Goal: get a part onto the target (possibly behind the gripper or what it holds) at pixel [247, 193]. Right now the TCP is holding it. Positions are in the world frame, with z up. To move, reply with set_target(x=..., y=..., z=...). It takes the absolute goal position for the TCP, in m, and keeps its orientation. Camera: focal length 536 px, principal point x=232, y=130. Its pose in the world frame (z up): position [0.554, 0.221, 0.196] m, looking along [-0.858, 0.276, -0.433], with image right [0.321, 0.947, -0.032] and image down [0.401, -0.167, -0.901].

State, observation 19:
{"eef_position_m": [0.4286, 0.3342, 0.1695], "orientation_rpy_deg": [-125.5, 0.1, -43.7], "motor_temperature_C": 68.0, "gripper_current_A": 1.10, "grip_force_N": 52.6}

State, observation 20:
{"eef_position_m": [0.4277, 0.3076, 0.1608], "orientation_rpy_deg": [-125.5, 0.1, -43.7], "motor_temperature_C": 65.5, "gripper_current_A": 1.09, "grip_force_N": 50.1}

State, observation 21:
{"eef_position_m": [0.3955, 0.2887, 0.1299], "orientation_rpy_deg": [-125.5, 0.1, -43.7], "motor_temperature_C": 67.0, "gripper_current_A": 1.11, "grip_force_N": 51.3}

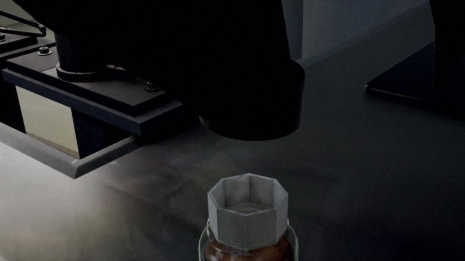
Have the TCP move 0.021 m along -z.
set_target(x=0.3955, y=0.2887, z=0.1089)

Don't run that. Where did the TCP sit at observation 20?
[0.4277, 0.3076, 0.1608]

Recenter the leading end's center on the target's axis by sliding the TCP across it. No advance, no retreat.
set_target(x=0.3936, y=0.2877, z=0.1299)
